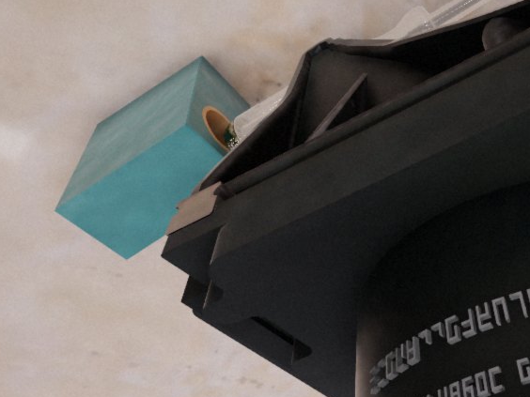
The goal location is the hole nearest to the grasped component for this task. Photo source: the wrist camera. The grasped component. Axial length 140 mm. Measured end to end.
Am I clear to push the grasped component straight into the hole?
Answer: No. Swing the grasped component's back end 6° to the far side, pivoting on its leading end. Shift the grasped component 5.7 mm toward the top of the picture and 5.3 mm to the far side. Then push it straight in.
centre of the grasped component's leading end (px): (234, 144)
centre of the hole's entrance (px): (223, 130)
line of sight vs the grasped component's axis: 62°
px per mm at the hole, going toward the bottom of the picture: 3.1
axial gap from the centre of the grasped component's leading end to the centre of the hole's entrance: 2.4 mm
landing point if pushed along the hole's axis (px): (227, 148)
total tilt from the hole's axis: 6°
